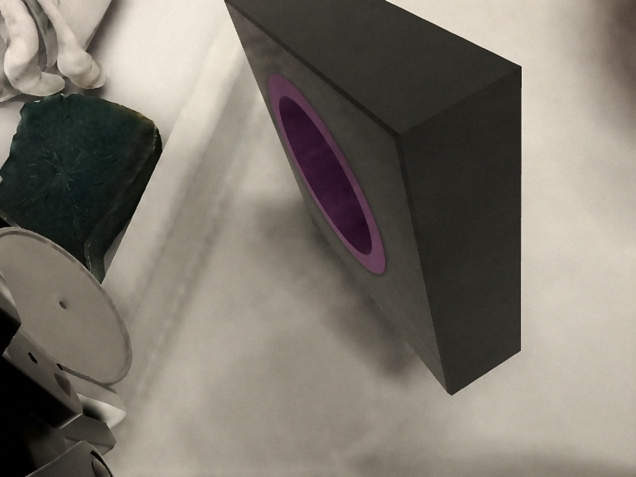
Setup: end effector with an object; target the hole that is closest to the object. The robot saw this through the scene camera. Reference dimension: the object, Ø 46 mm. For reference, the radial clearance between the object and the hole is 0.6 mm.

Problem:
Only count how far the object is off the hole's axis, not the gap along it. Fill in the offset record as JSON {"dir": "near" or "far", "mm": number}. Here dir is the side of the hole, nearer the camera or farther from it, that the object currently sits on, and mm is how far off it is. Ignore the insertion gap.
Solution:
{"dir": "near", "mm": 3}

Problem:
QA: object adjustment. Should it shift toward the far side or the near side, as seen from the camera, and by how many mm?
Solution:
Far side, 3 mm

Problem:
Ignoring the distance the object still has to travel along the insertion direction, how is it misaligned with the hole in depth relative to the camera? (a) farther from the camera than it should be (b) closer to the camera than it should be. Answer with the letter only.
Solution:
b

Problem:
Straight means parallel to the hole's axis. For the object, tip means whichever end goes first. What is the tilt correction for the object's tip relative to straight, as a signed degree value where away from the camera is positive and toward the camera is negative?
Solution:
+9°

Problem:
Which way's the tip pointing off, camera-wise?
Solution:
Toward the camera.

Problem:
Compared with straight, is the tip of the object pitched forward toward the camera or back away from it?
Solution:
The tip is pitched forward toward the camera.

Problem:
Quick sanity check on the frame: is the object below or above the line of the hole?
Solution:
Above

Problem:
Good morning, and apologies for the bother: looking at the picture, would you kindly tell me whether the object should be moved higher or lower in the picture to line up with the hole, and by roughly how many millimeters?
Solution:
Lower, by 4 mm

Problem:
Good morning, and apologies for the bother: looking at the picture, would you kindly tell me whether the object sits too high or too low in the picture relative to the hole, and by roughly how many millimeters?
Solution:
Too high, by 4 mm

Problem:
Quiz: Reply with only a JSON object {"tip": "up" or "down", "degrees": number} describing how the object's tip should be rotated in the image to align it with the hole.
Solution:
{"tip": "down", "degrees": 7}
